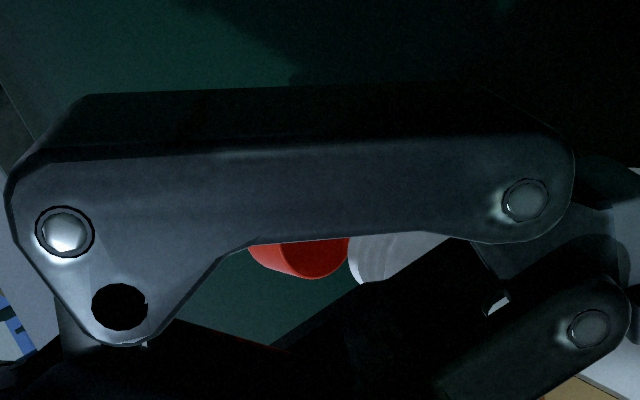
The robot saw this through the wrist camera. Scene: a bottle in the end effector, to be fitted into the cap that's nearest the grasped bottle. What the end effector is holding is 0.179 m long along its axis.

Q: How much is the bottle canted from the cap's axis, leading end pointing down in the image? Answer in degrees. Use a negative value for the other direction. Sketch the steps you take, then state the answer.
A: Leading end at (380, 243)
50 mm back along its center line: (529, 306)
If it were straight, that would be at (546, 274)
The difference has a component of 33.8 px down in the image
At about 4.73 px/mm, that's 33.8 / 4.73 = 7.1 mm
Its tail end leans asin(7.1 / 50) = 8° that way, so its leading end points up in the image
Final answer: -8
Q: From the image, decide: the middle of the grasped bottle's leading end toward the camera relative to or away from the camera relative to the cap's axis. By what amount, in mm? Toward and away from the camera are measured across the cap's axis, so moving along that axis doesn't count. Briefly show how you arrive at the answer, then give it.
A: Leading end at (380, 243), cap at (318, 227)
Gap along the axis ≈ 15.3 mm
Pushed straight in, it lands at (342, 236)
Its miss has a component of 24.8 px away from the camera
Scale that way ≈ 2.66 px/mm
Offset = 24.8 / 2.66 = 9.3 mm
Final answer: away, 9.3 mm
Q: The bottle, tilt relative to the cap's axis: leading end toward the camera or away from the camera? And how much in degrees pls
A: away, 4°
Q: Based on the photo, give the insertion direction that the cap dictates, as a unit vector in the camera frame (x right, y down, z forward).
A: [-0.64, -0.08, 0.76]
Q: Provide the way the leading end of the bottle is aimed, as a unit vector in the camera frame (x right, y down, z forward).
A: [-0.56, -0.21, 0.80]
